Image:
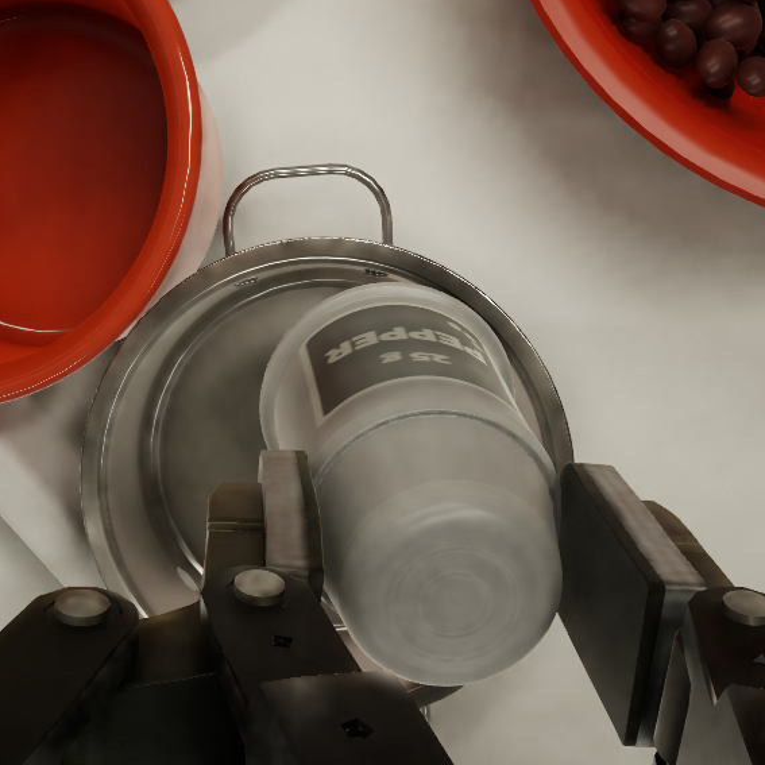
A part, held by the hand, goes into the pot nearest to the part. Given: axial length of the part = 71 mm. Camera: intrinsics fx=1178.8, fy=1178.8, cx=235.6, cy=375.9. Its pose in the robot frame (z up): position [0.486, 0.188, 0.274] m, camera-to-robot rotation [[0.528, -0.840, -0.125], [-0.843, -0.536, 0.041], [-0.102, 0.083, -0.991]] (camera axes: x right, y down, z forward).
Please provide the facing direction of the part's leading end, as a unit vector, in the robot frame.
[0.16, 0.22, -0.96]

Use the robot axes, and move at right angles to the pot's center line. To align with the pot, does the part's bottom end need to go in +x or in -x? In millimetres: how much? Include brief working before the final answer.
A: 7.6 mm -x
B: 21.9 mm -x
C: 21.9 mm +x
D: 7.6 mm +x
Move right ≈ -11.9 mm, along [0.53, -0.85, 0.00]
Move down in the image ≈ 18.4 mm, along [-0.85, -0.53, 0.00]
x: -11.9 × 0.53 + 18.4 × -0.85 = -21.9 mm
Final answer: B

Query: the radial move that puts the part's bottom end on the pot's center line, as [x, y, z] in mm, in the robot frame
[-21.9, 0.3, 0.0]

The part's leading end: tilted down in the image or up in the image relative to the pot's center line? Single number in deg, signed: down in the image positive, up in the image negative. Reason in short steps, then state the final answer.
Leading end at (385, 402)
50 mm back along its center line: (428, 526)
If it were straight, that would be at (394, 439)
The difference has a component of 89.2 px down in the image
At about 6.92 px/mm, that's 89.2 / 6.92 = 12.9 mm
Its rear end leans asin(12.9 / 50) = 15° that way, so its leading end points up in the image
Final answer: -15

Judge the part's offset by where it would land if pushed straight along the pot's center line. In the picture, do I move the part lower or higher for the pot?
Move it lower in the picture.
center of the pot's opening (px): (322, 485)
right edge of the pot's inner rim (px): (555, 489)
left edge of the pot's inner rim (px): (98, 481)
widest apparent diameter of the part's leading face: 254 px
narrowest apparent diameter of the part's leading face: 233 px
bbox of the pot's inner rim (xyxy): [100, 257, 554, 705]
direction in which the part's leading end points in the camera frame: [-0.01, -0.34, 0.94]

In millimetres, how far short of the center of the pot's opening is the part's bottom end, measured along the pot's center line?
Hard to tell from nearly end-on: about 13 to 37 mm. A look from the side would help.
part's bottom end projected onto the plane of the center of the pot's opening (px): (383, 393)
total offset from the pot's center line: 21.9 mm
